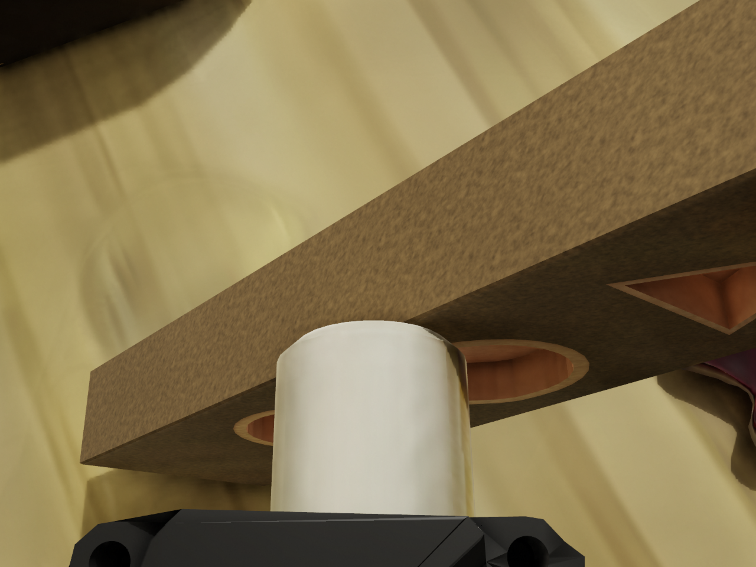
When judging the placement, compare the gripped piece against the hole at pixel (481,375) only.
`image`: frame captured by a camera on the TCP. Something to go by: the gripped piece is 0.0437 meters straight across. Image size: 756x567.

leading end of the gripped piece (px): (371, 350)
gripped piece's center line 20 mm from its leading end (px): (372, 433)
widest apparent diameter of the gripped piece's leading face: 166 px
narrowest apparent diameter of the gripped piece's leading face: 59 px
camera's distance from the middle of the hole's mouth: 22.5 cm
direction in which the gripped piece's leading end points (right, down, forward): [-0.01, -0.91, 0.42]
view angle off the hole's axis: 73°
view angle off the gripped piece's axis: 69°
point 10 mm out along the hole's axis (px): (484, 412)
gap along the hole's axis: 1.4 mm
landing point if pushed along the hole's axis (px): (371, 344)
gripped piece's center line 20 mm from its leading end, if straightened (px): (373, 433)

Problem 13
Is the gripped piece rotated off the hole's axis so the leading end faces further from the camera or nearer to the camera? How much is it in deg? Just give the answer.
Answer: further, 1°

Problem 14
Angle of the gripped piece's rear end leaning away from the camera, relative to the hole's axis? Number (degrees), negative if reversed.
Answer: -1

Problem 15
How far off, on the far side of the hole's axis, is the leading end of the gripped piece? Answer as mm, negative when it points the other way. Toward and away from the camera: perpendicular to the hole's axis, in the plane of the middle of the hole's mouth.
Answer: -28.8
